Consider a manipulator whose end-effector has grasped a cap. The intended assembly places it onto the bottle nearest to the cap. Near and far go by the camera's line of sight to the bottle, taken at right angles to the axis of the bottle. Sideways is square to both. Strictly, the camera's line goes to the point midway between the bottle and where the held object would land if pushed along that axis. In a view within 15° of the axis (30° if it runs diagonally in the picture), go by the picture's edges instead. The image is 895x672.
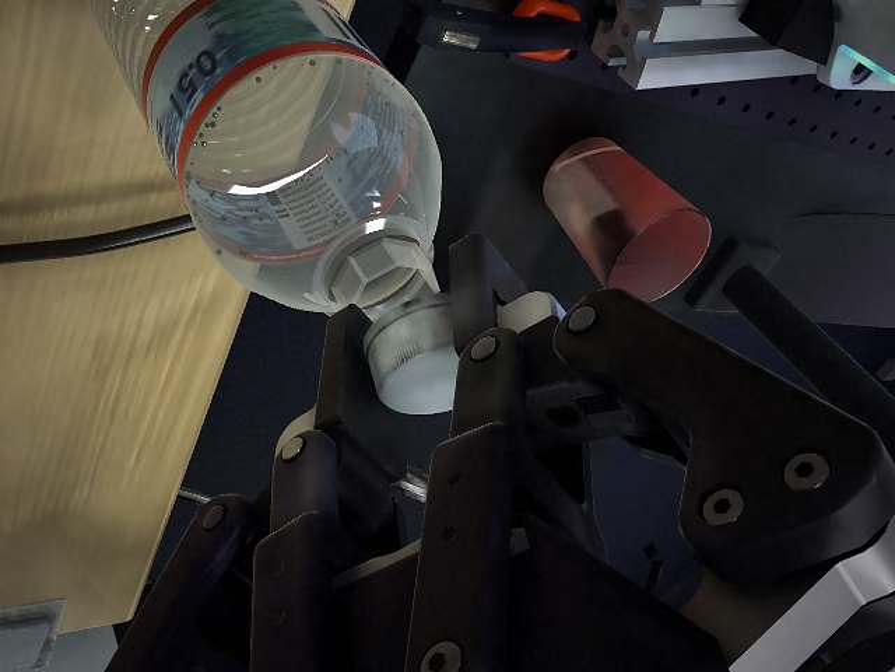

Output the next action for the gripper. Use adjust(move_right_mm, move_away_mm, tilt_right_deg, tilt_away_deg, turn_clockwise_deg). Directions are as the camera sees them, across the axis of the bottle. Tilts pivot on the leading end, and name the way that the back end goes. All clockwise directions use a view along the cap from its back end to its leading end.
adjust(-2.8, 4.4, 15, -5, 0)
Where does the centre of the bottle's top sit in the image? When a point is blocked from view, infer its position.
[393, 301]
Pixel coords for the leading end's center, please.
[430, 333]
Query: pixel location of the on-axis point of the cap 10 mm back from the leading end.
[441, 373]
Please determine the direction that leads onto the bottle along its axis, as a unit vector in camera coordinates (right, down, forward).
[-0.45, -0.66, 0.60]
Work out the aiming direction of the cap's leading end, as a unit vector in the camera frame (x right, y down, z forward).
[-0.24, -0.82, 0.52]
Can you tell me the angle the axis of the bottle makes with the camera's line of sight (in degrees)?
49°
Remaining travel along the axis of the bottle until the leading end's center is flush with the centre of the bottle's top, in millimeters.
16.6 mm
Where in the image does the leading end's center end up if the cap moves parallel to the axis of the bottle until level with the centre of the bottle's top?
[397, 283]
